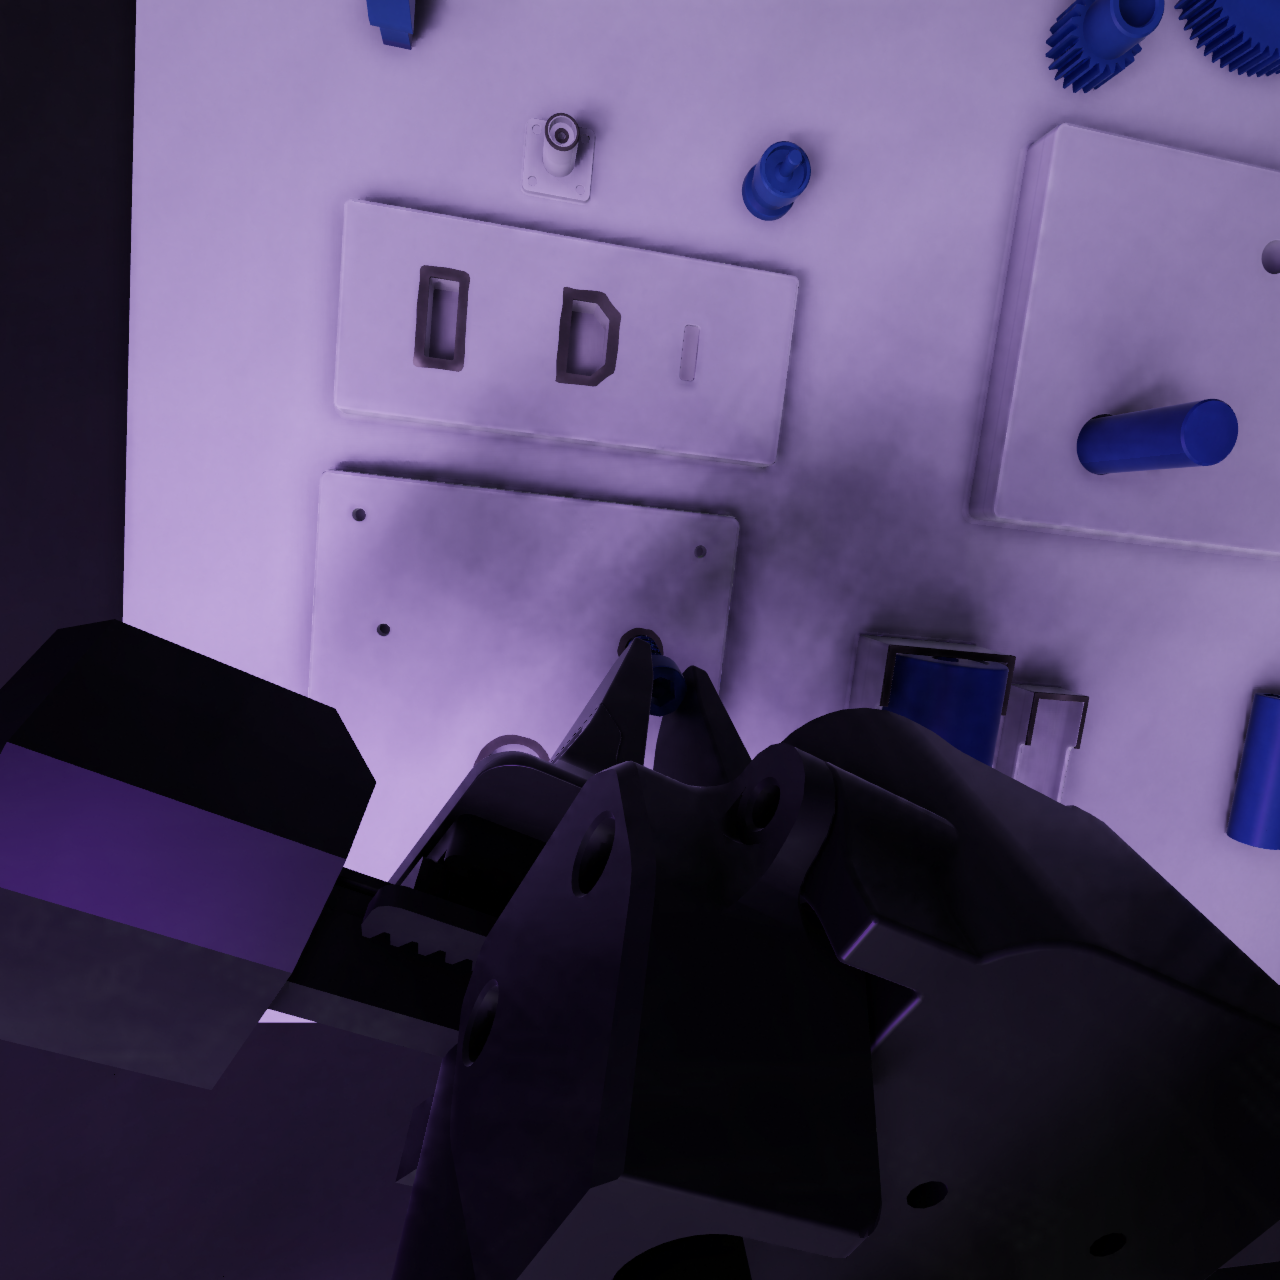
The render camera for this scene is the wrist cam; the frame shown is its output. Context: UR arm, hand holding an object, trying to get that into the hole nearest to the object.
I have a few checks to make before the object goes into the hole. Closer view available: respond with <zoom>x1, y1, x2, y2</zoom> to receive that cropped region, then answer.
<zoom>610, 600, 710, 700</zoom>
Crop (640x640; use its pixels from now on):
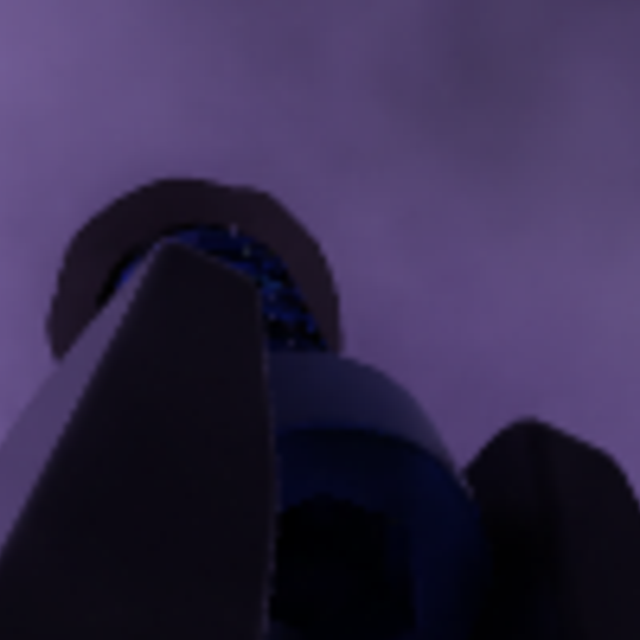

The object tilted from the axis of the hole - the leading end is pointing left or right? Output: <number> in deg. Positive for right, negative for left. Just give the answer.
1

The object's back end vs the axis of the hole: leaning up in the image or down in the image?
Down

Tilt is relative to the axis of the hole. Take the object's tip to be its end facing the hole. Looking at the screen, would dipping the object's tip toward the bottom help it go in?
Yes

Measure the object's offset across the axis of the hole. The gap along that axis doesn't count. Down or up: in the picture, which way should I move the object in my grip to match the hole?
down

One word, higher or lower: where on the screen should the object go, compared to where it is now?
lower

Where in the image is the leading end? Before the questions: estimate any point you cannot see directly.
(201, 315)

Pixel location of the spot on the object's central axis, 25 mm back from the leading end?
(294, 546)

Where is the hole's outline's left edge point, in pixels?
(93, 326)

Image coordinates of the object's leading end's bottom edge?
(198, 408)

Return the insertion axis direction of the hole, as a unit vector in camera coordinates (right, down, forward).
[-0.16, -0.15, 0.98]

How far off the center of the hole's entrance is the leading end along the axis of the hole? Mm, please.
Hard to tell when looking along the axis: roughly 6 to 29 mm. A side view would settle it.

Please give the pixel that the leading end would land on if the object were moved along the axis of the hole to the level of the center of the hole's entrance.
(164, 279)
